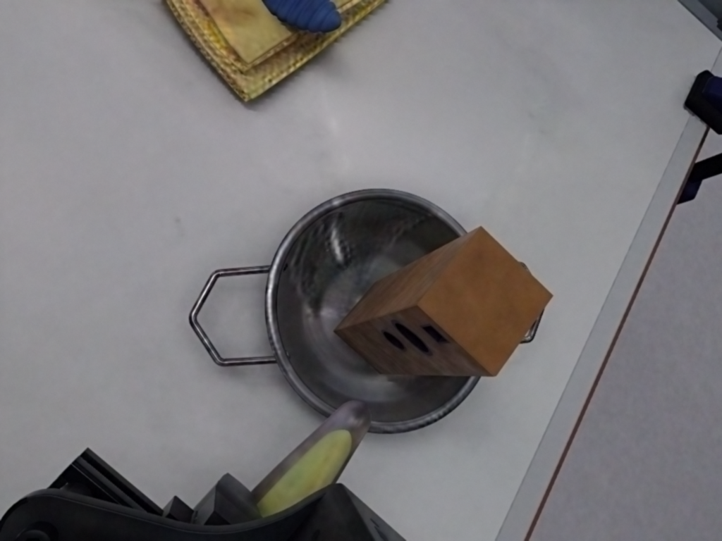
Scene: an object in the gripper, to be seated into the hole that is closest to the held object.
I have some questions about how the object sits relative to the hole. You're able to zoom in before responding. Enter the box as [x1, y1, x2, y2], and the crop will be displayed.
[170, 231, 480, 541]
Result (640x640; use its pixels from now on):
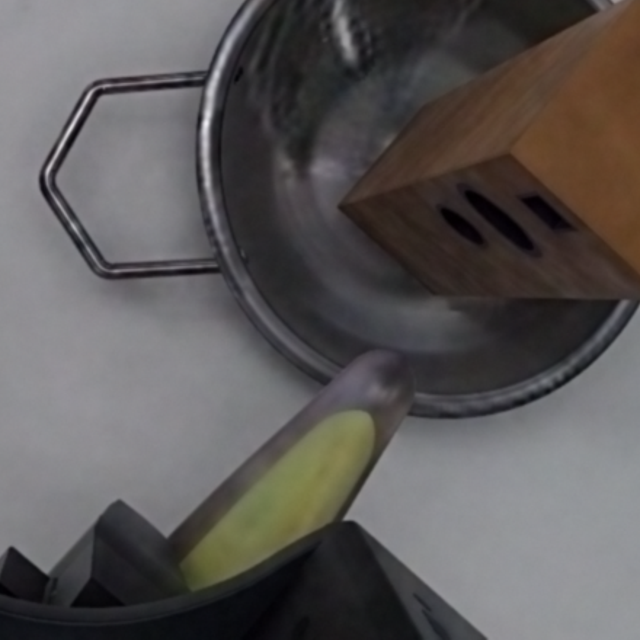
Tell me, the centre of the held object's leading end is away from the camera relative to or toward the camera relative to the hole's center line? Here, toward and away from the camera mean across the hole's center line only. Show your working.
Leading end at [405, 357], hole at [499, 220]
Gap along the axis ≈ 24.2 mm
Pushed straight in, it lands at [504, 231]
Its miss has a component of 5.6 px away from the camera
Scale that way ≈ 1.84 px/mm
Offset = 5.6 / 1.84 = 3.0 mm
So: Away
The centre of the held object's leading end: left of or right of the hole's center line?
Right
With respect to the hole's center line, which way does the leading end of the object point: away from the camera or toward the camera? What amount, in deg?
Toward, 4°
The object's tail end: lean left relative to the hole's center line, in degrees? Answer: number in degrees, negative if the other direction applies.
3
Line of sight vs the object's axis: 86°
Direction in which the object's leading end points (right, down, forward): [0.67, -0.70, 0.24]
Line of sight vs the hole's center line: 74°
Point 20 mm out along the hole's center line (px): [416, 324]
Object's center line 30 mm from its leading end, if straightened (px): [267, 530]
